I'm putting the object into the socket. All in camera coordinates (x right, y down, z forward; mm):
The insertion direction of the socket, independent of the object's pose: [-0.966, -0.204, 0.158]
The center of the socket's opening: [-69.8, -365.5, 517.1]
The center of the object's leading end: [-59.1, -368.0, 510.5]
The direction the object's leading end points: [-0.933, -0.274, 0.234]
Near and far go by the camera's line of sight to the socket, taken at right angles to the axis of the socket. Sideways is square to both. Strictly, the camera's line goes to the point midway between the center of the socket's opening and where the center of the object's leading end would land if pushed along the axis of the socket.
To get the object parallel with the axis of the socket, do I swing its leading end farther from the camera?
No
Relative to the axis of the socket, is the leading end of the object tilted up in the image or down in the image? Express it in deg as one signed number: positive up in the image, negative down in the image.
1
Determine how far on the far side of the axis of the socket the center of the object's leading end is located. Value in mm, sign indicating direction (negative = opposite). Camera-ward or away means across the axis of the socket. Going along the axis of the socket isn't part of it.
-1.3
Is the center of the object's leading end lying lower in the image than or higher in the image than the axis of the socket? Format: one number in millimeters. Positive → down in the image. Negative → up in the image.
-6.7
